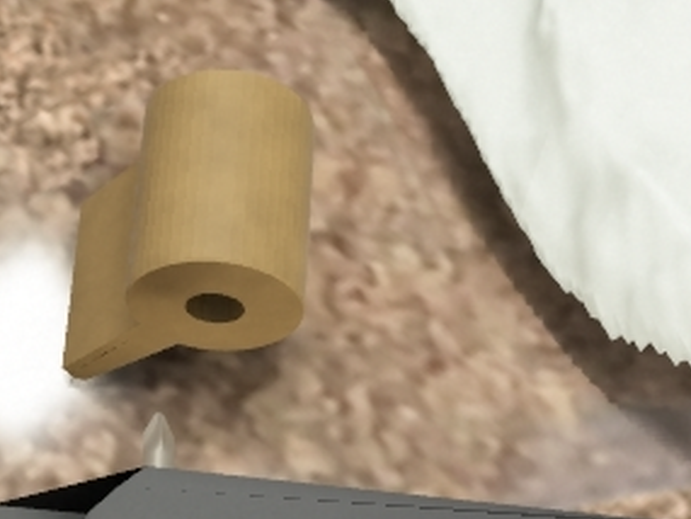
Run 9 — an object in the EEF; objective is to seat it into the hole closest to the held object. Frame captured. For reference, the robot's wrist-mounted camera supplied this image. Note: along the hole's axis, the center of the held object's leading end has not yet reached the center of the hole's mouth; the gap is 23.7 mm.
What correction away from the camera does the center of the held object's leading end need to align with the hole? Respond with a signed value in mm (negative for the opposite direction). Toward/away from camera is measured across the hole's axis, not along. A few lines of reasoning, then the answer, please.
Leading end at [159, 414], hole at [215, 308]
Gap along the axis ≈ 23.7 mm
Pushed straight in, it lands at [171, 287]
Its miss has a component of 16.7 px closer to the camera
Scale that way ≈ 2.94 px/mm
Offset = 16.7 / 2.94 = 5.7 mm
Final answer: 5.7
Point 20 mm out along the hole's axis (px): [206, 412]
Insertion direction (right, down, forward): [0.06, -0.93, 0.36]
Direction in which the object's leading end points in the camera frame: [-0.03, -0.79, 0.61]
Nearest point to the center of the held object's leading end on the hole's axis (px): [205, 432]
